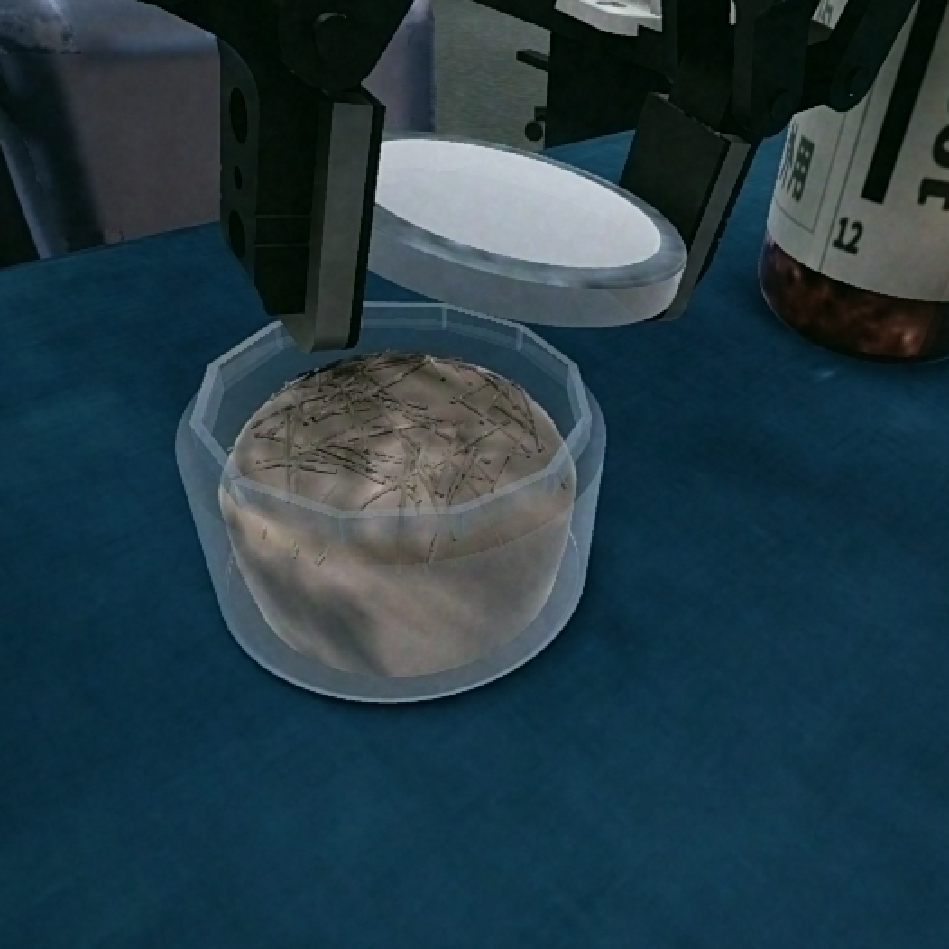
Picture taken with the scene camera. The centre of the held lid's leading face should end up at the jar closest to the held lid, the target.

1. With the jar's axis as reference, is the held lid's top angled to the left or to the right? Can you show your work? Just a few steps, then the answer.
Bottom at [504, 238]
10 mm back along its center line: [515, 180]
If it were straight, that would be at [506, 179]
The difference has a component of 9.9 px to the right
At about 6.17 px/mm, that's 9.9 / 6.17 = 1.6 mm
Its top leans asin(1.6 / 10) = 9° that way, so its bottom points to the left
=> right

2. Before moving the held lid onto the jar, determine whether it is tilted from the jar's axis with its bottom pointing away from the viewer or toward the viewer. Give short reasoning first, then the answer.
Bottom at [504, 238]
10 mm back along its center line: [515, 180]
If it were straight, that would be at [506, 179]
The difference has a component of 1.0 px away from the viewer
At about 2.27 px/mm, that's 1.0 / 2.27 = 0.4 mm
Its top leans asin(0.4 / 10) = 2° that way, so its bottom points toward the viewer
=> toward

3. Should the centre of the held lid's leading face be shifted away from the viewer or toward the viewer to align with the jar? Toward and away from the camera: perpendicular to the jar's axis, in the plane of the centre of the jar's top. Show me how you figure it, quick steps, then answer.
Bottom at [504, 238], jar at [401, 391]
Gap along the axis ≈ 9.7 mm
Pushed straight on, it lands at [502, 289]
Its miss has a component of 103.7 px away from the viewer
Scale that way ≈ 3.16 px/mm
Offset = 103.7 / 3.16 = 32.8 mm
=> toward

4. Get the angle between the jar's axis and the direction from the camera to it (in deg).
56

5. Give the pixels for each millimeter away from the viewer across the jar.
3.9

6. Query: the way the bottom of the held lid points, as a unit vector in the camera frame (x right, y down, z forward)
[-0.27, 0.79, 0.55]
